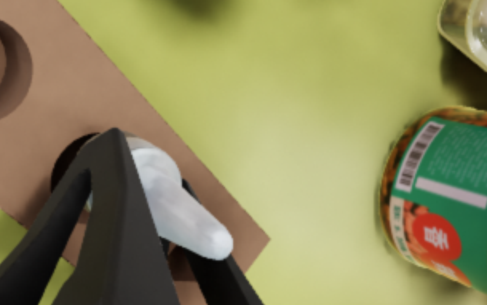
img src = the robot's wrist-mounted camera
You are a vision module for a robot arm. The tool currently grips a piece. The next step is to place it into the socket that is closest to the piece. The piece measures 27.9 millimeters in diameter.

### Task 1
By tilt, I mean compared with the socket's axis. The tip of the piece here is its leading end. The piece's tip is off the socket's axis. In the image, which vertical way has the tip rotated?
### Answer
Up

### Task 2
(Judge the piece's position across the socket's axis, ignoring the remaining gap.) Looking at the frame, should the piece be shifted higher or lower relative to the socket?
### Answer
Lower
